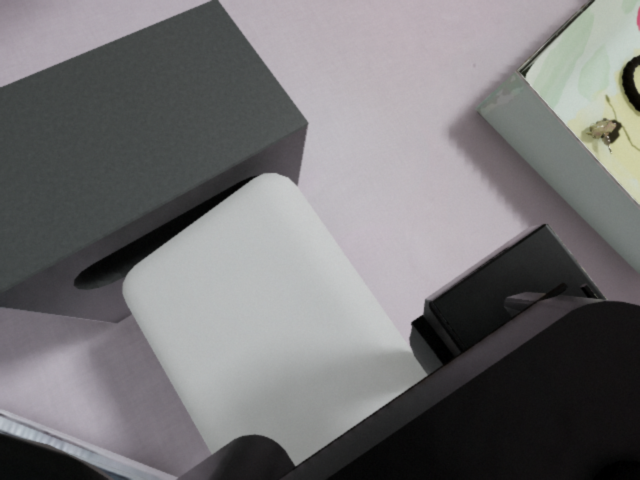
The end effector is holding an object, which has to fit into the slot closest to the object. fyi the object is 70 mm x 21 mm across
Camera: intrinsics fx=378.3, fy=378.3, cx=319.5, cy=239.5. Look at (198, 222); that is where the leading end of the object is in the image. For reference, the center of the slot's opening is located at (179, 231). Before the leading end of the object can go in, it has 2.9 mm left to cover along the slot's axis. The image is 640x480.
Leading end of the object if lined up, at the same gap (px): (183, 238)

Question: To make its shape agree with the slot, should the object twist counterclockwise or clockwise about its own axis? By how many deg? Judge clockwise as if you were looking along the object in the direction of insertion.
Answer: Clockwise, 19°

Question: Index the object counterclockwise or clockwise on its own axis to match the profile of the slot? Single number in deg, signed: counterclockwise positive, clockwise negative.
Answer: -19

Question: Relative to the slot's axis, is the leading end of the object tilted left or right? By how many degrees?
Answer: Right, 1°
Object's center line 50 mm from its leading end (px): (277, 346)
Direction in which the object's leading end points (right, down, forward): [-0.56, -0.81, 0.17]

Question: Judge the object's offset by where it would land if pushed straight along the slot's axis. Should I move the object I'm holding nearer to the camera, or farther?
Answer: I should move it farther.
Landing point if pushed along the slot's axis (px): (194, 215)

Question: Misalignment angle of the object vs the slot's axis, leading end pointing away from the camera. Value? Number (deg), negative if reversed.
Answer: 1

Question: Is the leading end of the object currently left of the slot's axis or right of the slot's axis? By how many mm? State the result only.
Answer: Right, 7.0 mm

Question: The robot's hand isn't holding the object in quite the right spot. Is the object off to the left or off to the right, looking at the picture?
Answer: It's off to the right.
